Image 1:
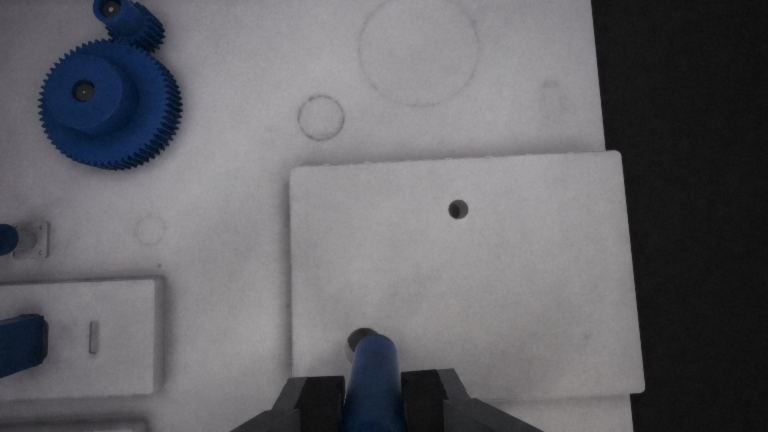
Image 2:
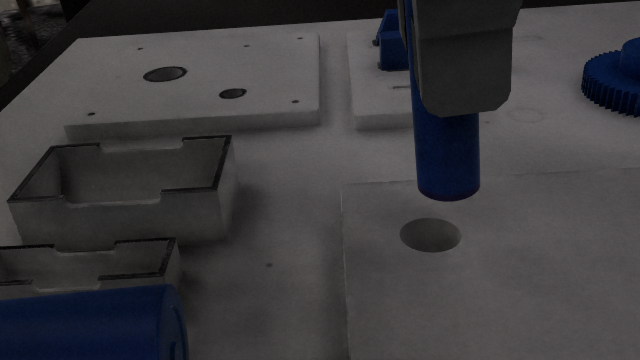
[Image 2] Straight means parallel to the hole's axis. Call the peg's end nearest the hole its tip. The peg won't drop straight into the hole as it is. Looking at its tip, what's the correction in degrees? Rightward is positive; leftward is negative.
-4°

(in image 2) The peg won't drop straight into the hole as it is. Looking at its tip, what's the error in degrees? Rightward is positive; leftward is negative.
+4°

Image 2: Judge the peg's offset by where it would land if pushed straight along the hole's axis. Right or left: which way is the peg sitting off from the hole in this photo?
right

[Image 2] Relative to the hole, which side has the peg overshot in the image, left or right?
Right

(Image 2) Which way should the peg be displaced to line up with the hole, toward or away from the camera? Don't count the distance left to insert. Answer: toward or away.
away

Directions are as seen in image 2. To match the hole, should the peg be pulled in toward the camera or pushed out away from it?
Pushed out
